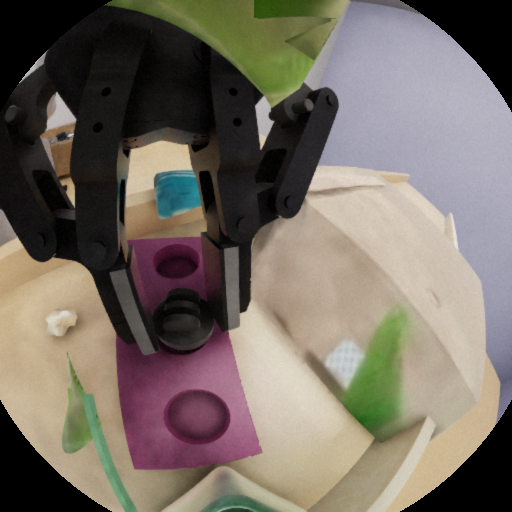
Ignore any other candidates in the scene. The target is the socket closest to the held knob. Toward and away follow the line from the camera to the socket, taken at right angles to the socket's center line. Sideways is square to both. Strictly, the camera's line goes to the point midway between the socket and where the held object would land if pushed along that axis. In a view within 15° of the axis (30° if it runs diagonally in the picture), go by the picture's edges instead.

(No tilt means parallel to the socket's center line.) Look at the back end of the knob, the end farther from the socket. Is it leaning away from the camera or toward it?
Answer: Away

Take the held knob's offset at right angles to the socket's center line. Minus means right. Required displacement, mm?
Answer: 2.0 mm

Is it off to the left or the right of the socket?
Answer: right

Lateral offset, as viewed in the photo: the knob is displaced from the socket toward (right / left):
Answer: Right
